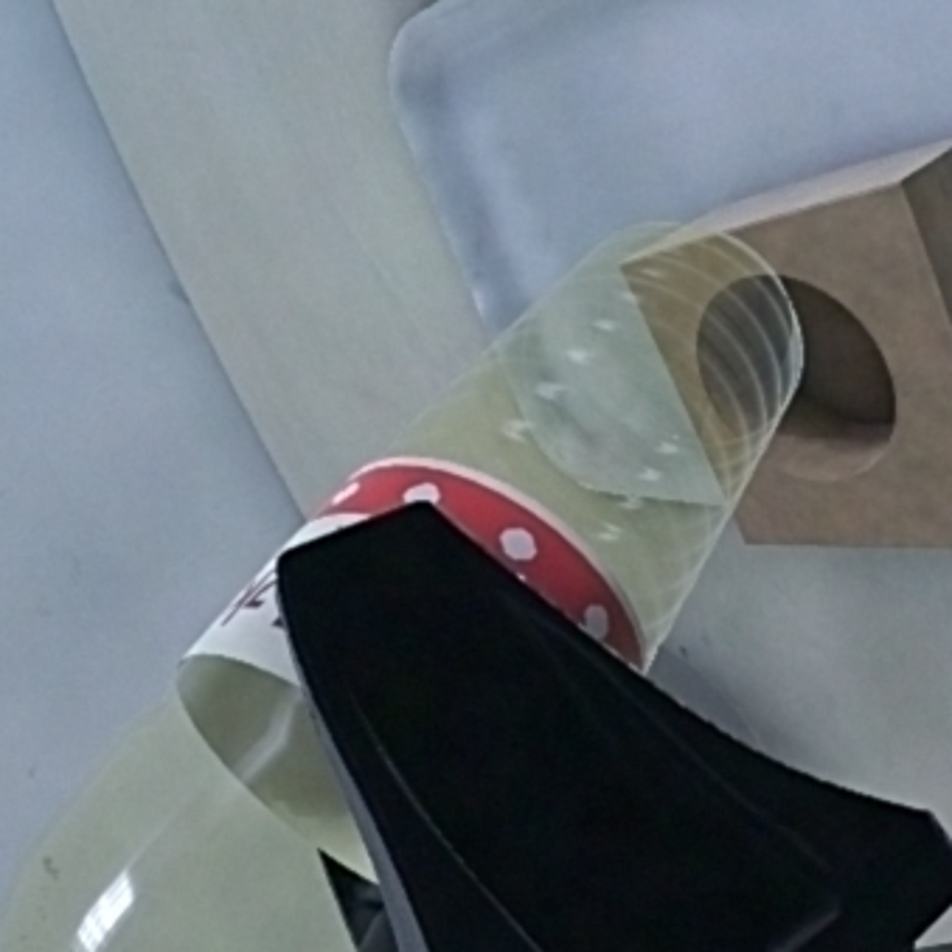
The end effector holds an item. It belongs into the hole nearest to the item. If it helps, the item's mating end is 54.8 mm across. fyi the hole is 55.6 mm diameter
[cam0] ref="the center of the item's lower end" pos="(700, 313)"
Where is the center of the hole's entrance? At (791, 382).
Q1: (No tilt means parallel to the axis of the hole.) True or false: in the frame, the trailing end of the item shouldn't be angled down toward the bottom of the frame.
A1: True
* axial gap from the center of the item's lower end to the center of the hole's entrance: 11 mm
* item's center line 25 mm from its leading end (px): (659, 366)
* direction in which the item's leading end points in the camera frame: [0.42, -0.65, 0.63]
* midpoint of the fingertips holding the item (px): (357, 686)
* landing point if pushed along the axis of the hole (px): (726, 295)

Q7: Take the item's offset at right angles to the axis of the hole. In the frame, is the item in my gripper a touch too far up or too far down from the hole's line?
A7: up

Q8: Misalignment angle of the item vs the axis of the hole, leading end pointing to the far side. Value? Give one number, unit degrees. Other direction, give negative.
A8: 10.3

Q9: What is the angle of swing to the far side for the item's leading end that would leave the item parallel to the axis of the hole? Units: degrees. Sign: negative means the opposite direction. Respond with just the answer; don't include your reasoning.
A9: -10.3
